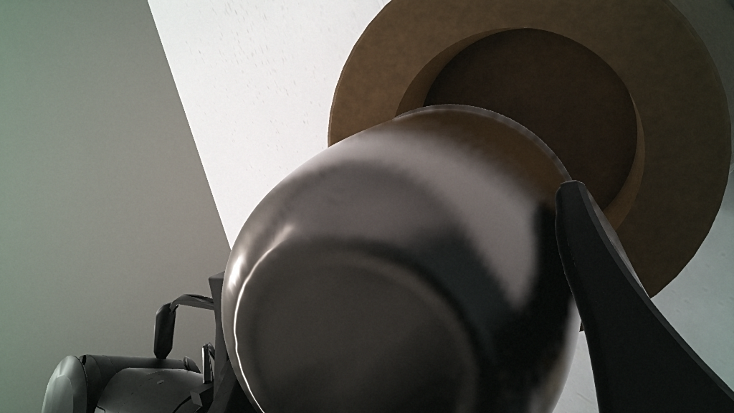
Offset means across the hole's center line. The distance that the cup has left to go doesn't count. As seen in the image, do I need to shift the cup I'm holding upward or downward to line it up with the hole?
upward
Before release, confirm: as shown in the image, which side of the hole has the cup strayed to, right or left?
Left
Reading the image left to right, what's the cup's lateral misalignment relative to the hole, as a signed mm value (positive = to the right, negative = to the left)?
-12 mm
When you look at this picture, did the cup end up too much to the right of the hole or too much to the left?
left
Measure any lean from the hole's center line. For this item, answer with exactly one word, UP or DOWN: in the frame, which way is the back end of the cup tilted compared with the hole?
DOWN
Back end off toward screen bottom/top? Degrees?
Toward screen bottom, 4°
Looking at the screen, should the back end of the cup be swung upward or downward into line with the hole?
upward
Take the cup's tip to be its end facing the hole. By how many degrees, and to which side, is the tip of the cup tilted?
2° to the right
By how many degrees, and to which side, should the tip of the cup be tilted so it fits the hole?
2° to the left
